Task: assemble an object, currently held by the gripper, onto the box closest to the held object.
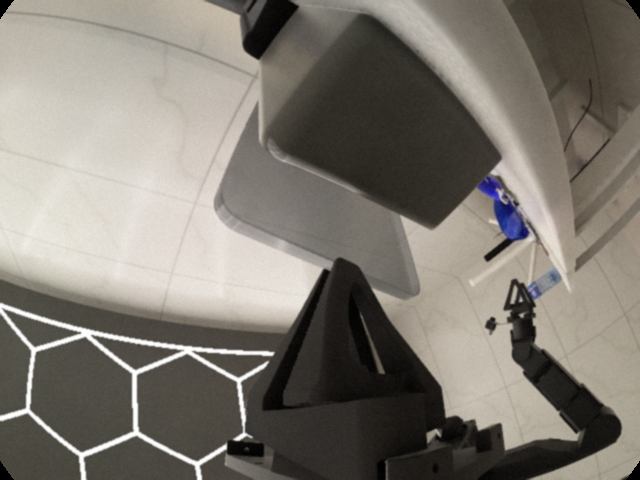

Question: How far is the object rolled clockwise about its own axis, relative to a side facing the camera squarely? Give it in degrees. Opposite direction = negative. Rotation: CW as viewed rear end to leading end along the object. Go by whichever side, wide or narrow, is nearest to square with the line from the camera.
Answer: +24

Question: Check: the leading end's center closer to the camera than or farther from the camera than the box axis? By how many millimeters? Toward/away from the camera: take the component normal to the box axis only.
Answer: Hard to tell from this view: somewhere between 26.0 mm closer and 11.0 mm closer. A closer look or another angle would help.

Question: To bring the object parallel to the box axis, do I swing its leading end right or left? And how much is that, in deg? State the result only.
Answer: left, 4°

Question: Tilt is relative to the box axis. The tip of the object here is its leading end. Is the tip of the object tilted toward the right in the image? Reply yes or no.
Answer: yes

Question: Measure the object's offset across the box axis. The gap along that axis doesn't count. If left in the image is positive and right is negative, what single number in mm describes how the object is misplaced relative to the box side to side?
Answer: -17.6 mm

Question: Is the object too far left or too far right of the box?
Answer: right

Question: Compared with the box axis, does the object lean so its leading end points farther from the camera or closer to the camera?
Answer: closer

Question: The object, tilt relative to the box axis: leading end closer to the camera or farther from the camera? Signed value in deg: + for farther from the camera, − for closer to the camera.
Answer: -3

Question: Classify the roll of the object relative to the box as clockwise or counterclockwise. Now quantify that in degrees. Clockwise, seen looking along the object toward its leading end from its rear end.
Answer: counterclockwise, 9°

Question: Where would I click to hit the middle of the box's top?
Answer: (334, 122)

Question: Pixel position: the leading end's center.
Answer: (333, 158)

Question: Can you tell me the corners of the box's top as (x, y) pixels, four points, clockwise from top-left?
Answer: (258, 57), (359, 113), (439, 235), (258, 152)

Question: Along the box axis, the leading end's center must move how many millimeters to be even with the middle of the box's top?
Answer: 17.9 mm

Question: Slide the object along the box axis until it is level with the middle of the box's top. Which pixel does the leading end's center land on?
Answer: (347, 141)

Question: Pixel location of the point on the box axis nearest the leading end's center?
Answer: (321, 138)
